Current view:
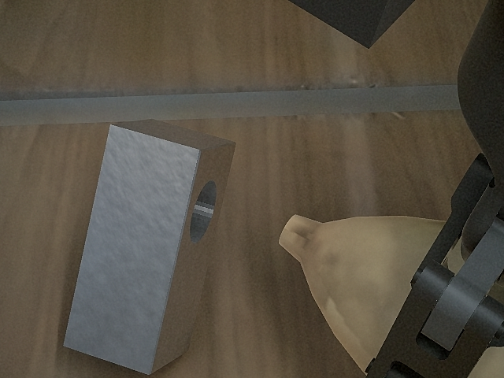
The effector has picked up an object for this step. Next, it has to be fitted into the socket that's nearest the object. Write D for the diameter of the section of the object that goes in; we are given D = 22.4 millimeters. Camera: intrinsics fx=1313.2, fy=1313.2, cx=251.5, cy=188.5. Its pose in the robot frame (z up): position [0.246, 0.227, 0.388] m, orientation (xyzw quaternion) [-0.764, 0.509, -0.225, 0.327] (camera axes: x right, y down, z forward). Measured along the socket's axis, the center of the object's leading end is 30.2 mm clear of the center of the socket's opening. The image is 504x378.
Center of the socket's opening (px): (203, 211)
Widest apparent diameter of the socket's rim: 65 px
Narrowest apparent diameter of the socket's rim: 20 px
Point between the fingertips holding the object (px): (443, 351)
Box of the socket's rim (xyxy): [189, 180, 216, 243]
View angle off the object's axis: 75 degrees
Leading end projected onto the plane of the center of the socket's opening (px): (207, 204)
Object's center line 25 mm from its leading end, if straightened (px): (352, 247)
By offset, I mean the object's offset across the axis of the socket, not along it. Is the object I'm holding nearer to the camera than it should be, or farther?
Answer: It's farther than it should be.
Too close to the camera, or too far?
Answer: Too far.
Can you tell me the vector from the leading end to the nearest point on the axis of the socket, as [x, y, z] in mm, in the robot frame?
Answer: [-3.8, 0.0, 0.0]
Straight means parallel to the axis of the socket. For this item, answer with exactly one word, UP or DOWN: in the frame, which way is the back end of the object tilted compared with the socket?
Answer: DOWN
